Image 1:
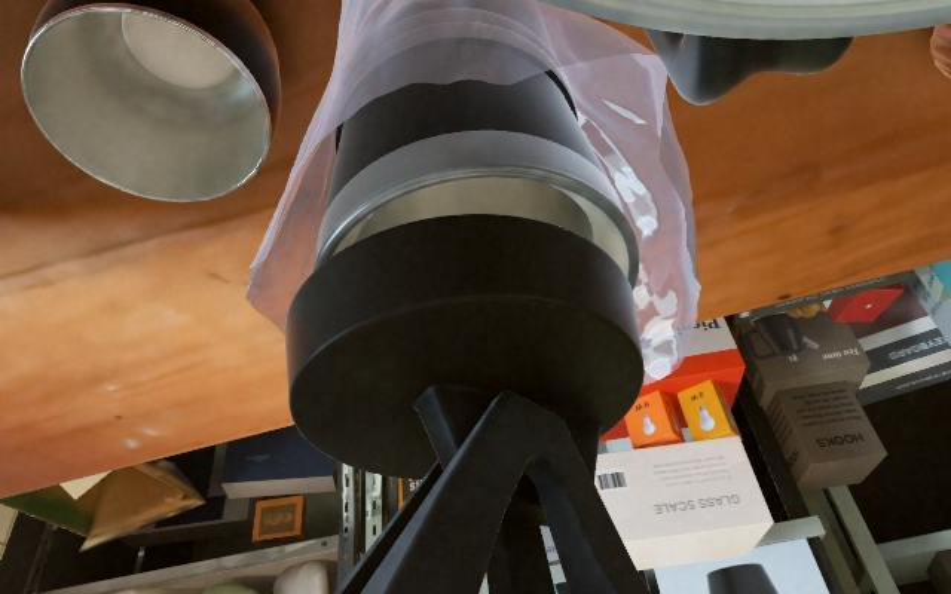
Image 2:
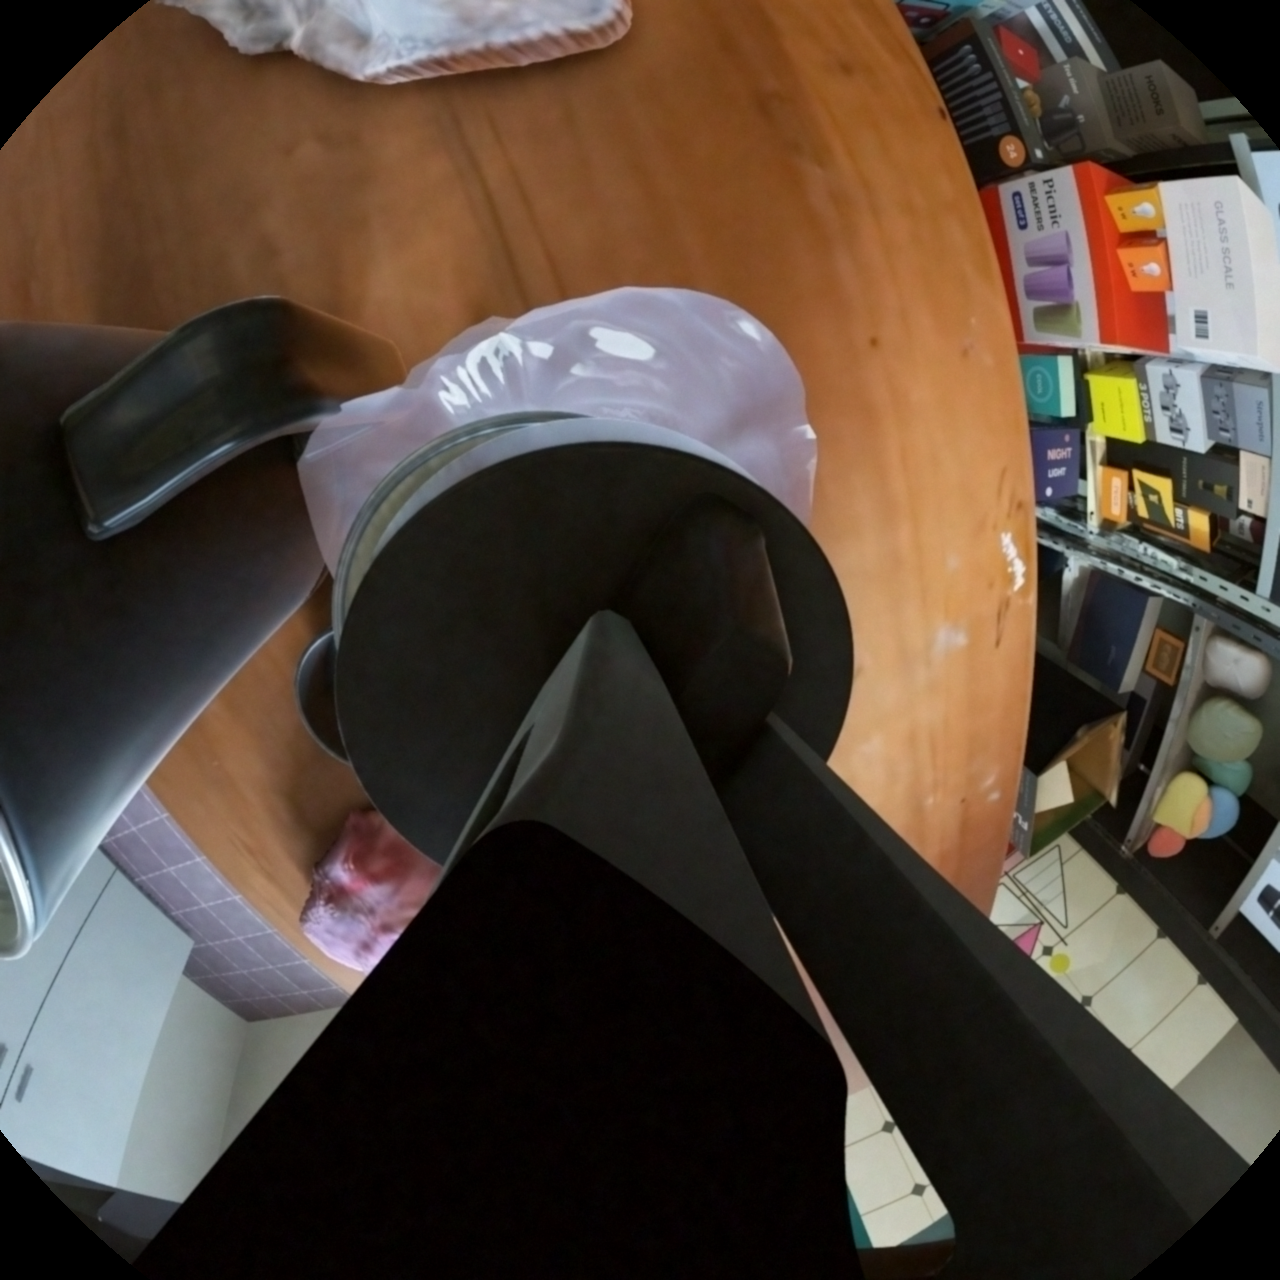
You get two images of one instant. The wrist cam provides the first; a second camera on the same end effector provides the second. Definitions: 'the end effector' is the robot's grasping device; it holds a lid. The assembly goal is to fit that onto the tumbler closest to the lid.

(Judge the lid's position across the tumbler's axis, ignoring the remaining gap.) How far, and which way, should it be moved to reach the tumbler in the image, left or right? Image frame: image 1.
5 mm right
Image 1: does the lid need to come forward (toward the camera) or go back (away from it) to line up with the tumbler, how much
forward, 7 mm
